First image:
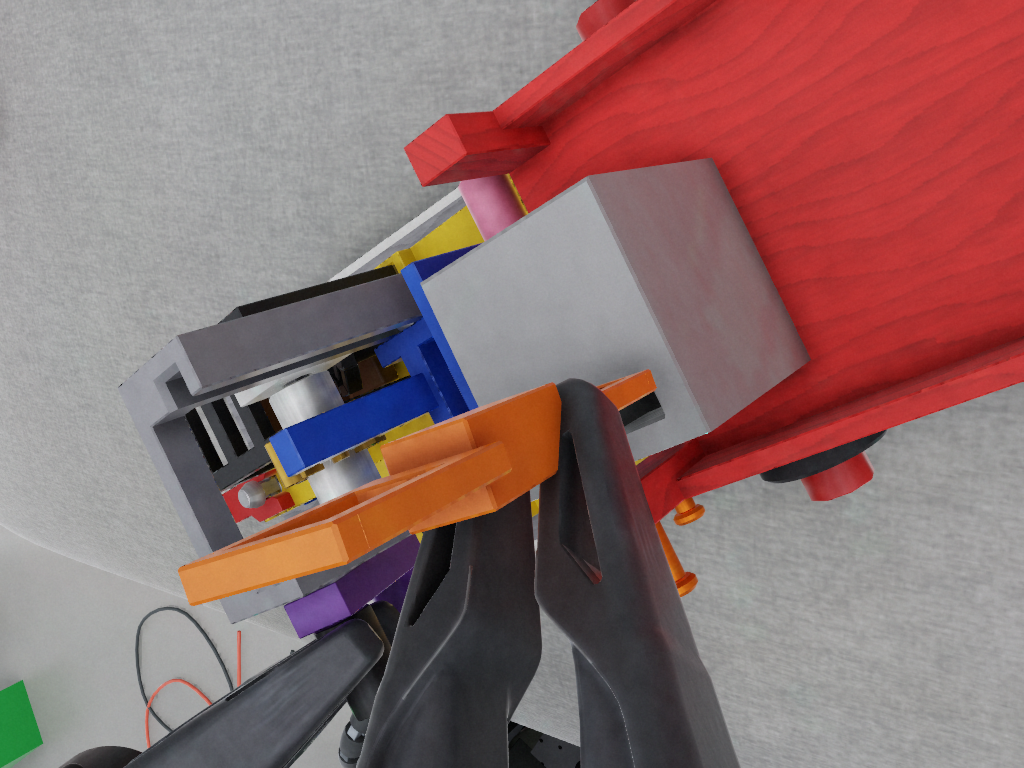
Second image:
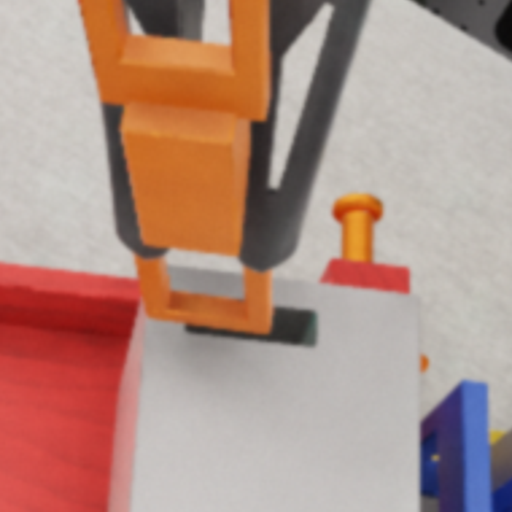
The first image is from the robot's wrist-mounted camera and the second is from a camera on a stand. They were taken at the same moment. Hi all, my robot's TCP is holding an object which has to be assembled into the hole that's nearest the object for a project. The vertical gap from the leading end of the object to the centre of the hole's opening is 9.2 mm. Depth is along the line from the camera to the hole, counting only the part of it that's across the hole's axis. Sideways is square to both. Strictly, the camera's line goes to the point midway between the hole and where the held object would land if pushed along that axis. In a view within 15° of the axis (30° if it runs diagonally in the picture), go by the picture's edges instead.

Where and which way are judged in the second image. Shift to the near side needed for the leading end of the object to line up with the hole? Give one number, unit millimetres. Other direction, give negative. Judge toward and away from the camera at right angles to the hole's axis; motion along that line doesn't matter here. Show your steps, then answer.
The second image: leading end at (209, 316), hole at (251, 321)
The first image: leading end at (604, 394), hole at (612, 421)
Let g be the gap along the axis, d the offset away from the second image's camera, and s the offset to the right in the second image
s ≈ -5.1 mm
In the second image it looks -1.4 mm out along the axis: 0.45 g + 0.89 d + 0.03 s = -1.4
In the first image it looks -3.7 mm across the axis (down is positive): 0.93 d - 0.38 s = -3.7
Solving: g = 9.2 mm, d = -6.1 mm
Final answer: -6.1

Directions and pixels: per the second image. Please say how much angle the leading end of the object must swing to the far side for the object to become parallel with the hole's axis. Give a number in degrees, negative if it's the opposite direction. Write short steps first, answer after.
Leading end at (209, 316)
50 mm back along its center line: (182, 76)
If it were straight, that would be at (295, 76)
The difference has a component of 35.1 px to the near side
At about 9.61 px/mm, that's 35.1 / 9.61 = 3.7 mm
Its tail end leans asin(3.7 / 50) = 4° that way, so its leading end points to the far side
Final answer: -4

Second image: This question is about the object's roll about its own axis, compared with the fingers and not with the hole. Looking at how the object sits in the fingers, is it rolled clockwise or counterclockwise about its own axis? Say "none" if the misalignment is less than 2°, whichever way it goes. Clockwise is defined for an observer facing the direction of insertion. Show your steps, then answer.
Across its leading end, its midline runs from (148, 308) to (271, 324)
Square in the fingers, that would run from (148, 308) to (271, 323)
So it's rolled about 1° clockwise
Final answer: none

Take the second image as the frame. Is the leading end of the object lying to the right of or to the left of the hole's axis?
left

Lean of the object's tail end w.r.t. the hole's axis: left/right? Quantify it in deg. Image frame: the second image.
left, 11°

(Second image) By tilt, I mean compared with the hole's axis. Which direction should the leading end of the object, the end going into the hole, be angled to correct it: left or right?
left

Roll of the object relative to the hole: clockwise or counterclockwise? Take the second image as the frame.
clockwise

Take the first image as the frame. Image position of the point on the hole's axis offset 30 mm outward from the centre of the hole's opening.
(497, 487)

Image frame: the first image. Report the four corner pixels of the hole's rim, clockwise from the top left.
(561, 424), (651, 384), (666, 417), (576, 455)

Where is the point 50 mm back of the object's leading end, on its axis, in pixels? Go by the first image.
(422, 485)

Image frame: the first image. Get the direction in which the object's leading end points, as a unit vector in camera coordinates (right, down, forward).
[0.41, -0.15, 0.90]

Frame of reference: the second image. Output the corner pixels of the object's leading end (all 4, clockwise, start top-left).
(150, 296), (273, 313), (269, 335), (146, 319)

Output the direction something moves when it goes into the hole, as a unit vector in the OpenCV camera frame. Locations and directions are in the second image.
[-0.14, 0.36, 0.92]

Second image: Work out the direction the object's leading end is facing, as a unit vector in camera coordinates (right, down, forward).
[0.06, 0.36, 0.93]

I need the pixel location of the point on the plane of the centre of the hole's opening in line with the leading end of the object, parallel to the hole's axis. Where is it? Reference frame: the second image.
(198, 346)

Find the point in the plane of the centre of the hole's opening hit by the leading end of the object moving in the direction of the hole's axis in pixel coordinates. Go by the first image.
(634, 378)
